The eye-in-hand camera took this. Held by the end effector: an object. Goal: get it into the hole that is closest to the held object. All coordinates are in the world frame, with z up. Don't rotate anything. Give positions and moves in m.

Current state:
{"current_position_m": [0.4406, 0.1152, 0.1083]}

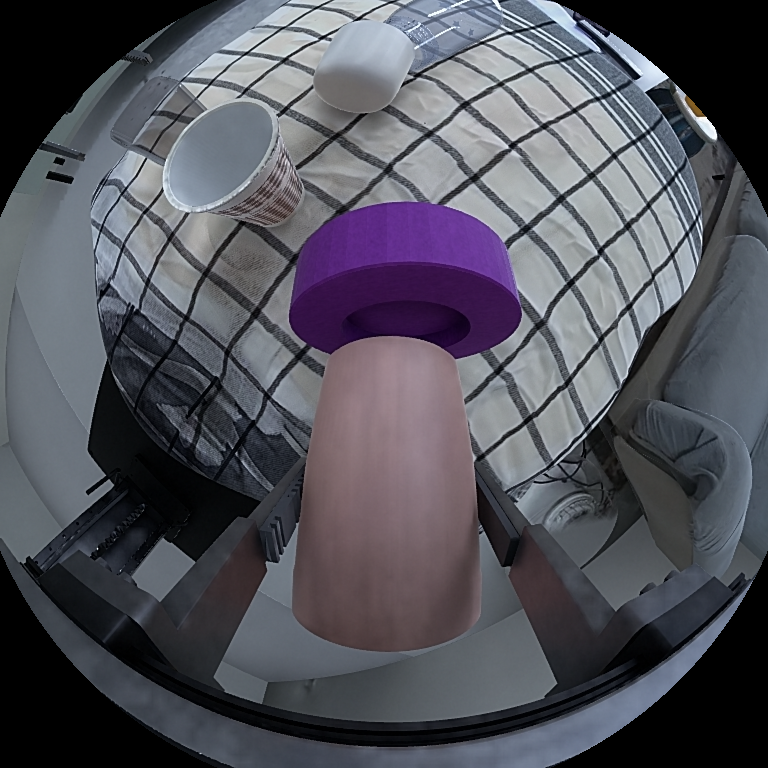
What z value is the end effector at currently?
0.1083
